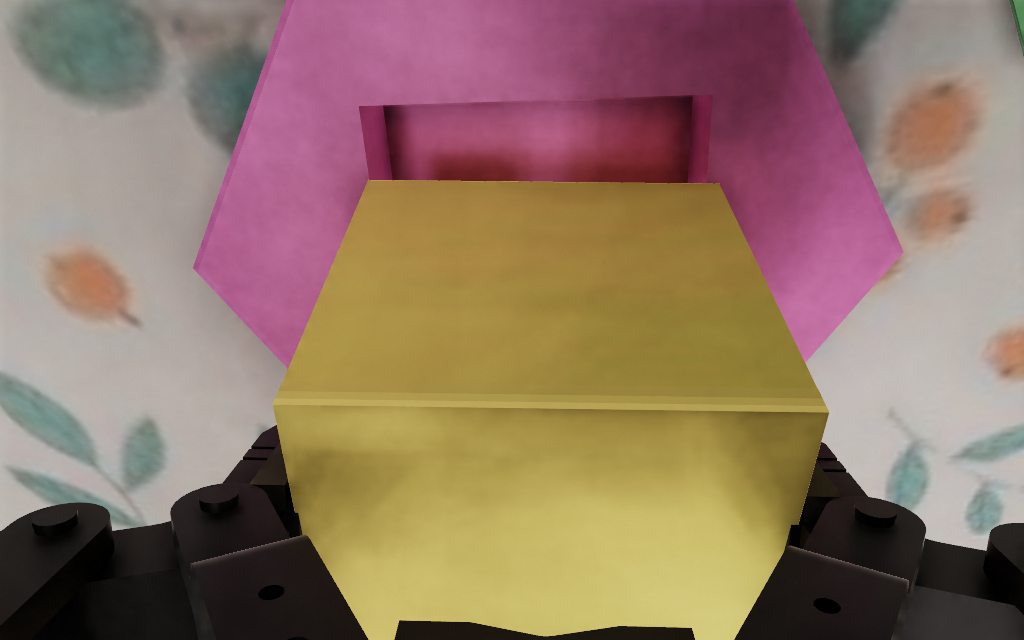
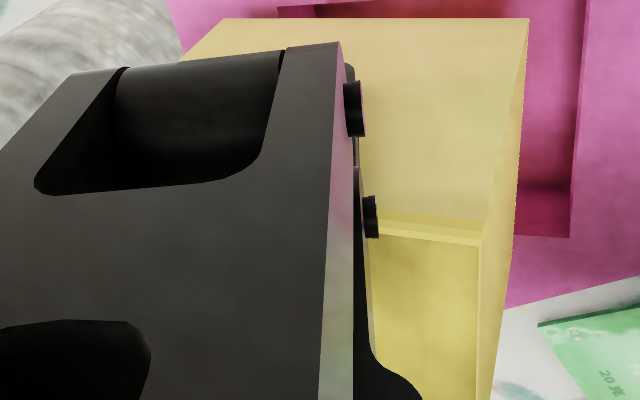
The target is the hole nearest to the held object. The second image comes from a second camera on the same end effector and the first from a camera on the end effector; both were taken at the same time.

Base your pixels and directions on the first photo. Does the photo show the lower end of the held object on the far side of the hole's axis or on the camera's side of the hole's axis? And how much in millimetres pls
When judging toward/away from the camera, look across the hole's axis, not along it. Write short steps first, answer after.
The first photo: leading end at x=541, y=332, hole at x=539, y=261
The second photo: leading end at x=375, y=147, hole at x=430, y=129
Let g be the gap along the axis, d the offset away from the first photo's camera, and s the offset to the right in the first photo
s ≈ 0.5 mm
In the first photo it looks 15.4 mm out along the axis: 0.47 g + 0.88 d = 15.4
In the second photo it looks -11.9 mm across the axis (right is positive): -0.95 d + 0.3 s = -11.9
Solving: g = 9.0 mm, d = 12.7 mm
Answer: far side, 12.7 mm
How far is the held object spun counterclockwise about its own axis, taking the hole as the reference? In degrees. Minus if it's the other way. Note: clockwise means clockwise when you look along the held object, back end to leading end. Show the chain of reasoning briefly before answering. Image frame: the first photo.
Across its leading end, its midline runs from x=383, y=329 to x=700, y=334
Matched to the hole, that would run from x=384, y=335 to x=701, y=328
So it's rolled about 2° clockwise
Answer: -2
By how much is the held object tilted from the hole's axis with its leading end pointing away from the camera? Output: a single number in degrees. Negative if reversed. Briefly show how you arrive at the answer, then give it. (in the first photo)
Leading end at x=541, y=332
50 mm back along its center line: x=540, y=499
If it were straight, that would be at x=539, y=494
The difference has a component of 4.7 px away from the camera
At about 4.33 px/mm, that's 4.7 / 4.33 = 1.1 mm
Its back end leans asin(1.1 / 50) = 1° that way, so its leading end points towards the camera
Answer: -1
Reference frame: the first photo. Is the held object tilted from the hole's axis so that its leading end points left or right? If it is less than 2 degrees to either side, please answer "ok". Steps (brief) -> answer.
Leading end at x=541, y=332
50 mm back along its center line: x=540, y=499
If it were straight, that would be at x=539, y=494
The difference has a component of 1.4 px right
At about 5.94 px/mm, that's 1.4 / 5.94 = 0.2 mm
Its back end leans asin(0.2 / 50) = 0° that way
Answer: ok
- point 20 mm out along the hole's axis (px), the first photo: x=538, y=308
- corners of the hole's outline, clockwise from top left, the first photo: x=358, y=106, x=715, y=94, x=690, y=389, x=400, y=393
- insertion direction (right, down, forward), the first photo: [0.04, -0.53, 0.84]
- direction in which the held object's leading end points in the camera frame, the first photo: [0.03, -0.55, 0.83]
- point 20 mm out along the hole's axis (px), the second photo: x=415, y=173
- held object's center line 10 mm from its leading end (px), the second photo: x=364, y=169
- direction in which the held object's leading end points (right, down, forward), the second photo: [0.33, -0.62, 0.71]
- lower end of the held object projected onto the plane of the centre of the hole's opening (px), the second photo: x=383, y=128
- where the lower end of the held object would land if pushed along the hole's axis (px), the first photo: x=541, y=310
